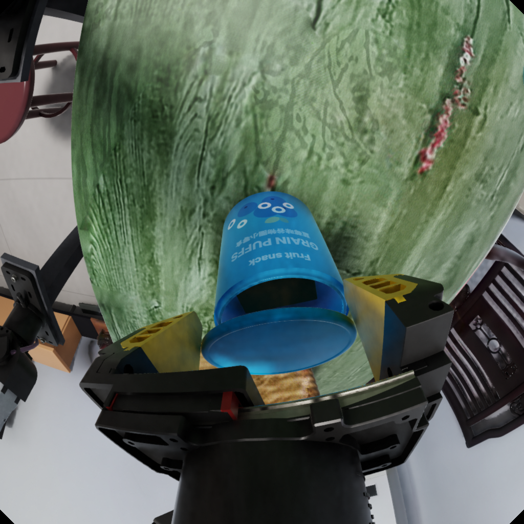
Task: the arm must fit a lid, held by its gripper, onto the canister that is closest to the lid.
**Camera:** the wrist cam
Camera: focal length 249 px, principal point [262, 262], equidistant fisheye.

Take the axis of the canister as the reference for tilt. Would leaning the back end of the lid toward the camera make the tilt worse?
No
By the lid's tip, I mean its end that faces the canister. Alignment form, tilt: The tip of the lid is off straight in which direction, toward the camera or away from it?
The tip is off straight by 9° toward the camera.
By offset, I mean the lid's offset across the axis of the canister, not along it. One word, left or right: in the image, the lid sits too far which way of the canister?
left
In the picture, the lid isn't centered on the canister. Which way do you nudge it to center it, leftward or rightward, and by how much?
Rightward, 5 mm
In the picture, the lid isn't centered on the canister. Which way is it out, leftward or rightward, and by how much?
Leftward, 5 mm
